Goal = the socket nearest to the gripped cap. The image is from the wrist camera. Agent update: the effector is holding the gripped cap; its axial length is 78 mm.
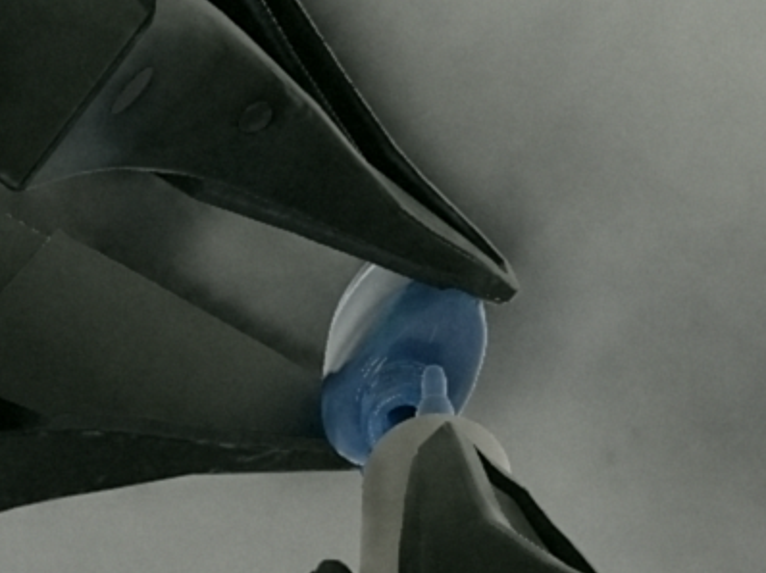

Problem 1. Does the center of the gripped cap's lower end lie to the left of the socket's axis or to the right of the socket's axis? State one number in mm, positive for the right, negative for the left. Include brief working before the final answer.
Leading end at [433, 370], socket at [405, 426]
Gap along the axis ≈ 2.1 mm
Pushed straight in, it lands at [433, 364]
Its miss has a component of 29.5 px to the right
Scale that way ≈ 7.19 px/mm
Offset = 29.5 / 7.19 = 4.1 mm
Answer: 4.1
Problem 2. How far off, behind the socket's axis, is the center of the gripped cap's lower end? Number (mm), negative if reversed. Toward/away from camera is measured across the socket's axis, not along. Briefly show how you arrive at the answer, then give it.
Leading end at [433, 370], socket at [405, 426]
Gap along the axis ≈ 2.1 mm
Pushed straight in, it lands at [433, 364]
Its miss has a component of 60.3 px toward the viewer
Scale that way ≈ 6.68 px/mm
Offset = 60.3 / 6.68 = 9.0 mm
Answer: -9.0
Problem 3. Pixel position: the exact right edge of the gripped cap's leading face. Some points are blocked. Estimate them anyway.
[443, 369]
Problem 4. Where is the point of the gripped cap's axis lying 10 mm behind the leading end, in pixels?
[434, 398]
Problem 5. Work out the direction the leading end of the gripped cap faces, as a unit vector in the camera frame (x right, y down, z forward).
[-0.09, -0.23, 0.97]
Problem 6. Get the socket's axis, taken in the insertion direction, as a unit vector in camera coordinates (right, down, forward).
[-0.10, -0.24, 0.97]
